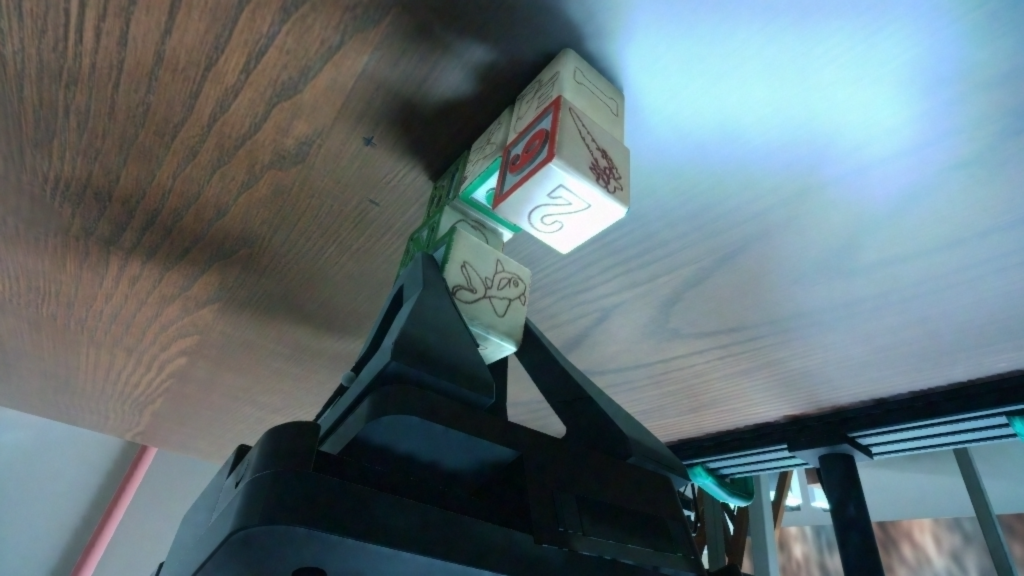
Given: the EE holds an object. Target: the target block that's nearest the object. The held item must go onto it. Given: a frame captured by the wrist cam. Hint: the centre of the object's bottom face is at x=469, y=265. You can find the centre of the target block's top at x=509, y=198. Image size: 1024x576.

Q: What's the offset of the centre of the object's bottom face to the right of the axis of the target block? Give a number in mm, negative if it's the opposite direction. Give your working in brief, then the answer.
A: Leading end at x=469, y=265, target block at x=509, y=198
Gap along the axis ≈ 37.8 mm
Pushed straight on, it lands at x=487, y=185
Its miss has a component of 24.0 px to the left
Scale that way ≈ 2.65 px/mm
Offset = 24.0 / 2.65 = 9.1 mm
So: -9.1
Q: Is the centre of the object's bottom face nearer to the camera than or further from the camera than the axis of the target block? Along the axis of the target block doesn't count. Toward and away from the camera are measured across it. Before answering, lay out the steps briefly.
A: Leading end at x=469, y=265, target block at x=509, y=198
Gap along the axis ≈ 37.8 mm
Pushed straight on, it lands at x=487, y=185
Its miss has a component of 7.5 px nearer to the camera
Scale that way ≈ 1.89 px/mm
Offset = 7.5 / 1.89 = 4.0 mm
So: Nearer
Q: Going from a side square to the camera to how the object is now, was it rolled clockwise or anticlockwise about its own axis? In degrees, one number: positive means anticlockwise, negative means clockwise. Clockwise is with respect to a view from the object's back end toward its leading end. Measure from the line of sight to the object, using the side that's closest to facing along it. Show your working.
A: Across its leading end, its midline runs from x=431, y=244 to x=505, y=285
Square to the camera, that would run from x=425, y=255 to x=513, y=276
So it's rolled about 27° clockwise
So: -27
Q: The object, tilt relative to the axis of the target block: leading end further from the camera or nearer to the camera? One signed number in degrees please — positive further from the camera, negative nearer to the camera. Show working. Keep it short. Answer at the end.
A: Leading end at x=469, y=265
10 mm back along its center line: x=464, y=290
If it were straight, that would be at x=464, y=290
The difference has a component of 0.1 px further from the camera
At about 1.7 px/mm, that's 0.1 / 1.7 = 0.1 mm
Its back end leans asin(0.1 / 10) = 1° that way, so its leading end points nearer to the camera
So: -1
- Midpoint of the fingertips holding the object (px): x=458, y=293
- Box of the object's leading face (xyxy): [409, 222, 532, 301]
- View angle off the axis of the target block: 46°
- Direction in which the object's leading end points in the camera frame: [0.14, -0.82, 0.56]
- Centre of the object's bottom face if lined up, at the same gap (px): x=494, y=278
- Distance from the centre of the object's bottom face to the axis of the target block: 9.9 mm
